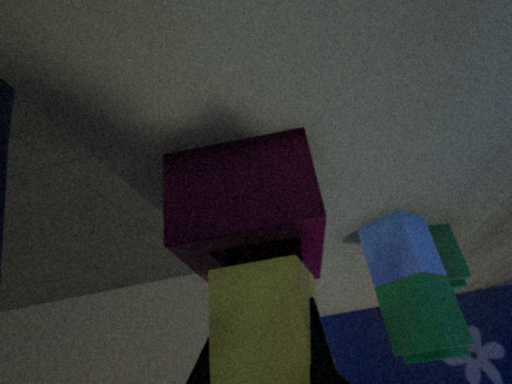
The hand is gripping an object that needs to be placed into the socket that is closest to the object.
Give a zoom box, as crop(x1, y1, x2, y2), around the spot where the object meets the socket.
crop(120, 134, 370, 384)
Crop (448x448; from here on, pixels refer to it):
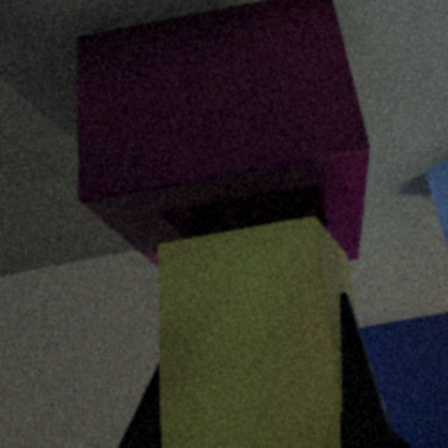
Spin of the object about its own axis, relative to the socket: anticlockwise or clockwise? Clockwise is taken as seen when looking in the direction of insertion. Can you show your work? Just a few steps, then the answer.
Across its leading end, its midline runs from [189, 260] to [333, 236]
Matched to the socket, that would run from [185, 257] to [334, 240]
So it's rolled about 11° anticlockwise
So: anticlockwise
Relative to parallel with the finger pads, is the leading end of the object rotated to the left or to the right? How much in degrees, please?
0 deg
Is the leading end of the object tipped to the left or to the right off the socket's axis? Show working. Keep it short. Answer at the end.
Leading end at [259, 249]
30 mm back along its center line: [273, 408]
If it were straight, that would be at [282, 407]
The difference has a component of 8.7 px to the left
At about 5.37 px/mm, that's 8.7 / 5.37 = 1.6 mm
Its rear end leans asin(1.6 / 30) = 3° that way, so its leading end points to the right
So: right
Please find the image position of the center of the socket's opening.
[251, 220]
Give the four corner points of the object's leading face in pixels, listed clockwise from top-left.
[157, 243], [315, 215], [347, 254], [216, 275]
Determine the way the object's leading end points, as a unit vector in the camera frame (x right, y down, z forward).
[-0.08, -0.88, 0.48]
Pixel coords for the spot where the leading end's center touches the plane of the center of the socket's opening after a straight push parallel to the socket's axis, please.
[254, 217]
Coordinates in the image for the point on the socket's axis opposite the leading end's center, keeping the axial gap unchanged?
[255, 252]
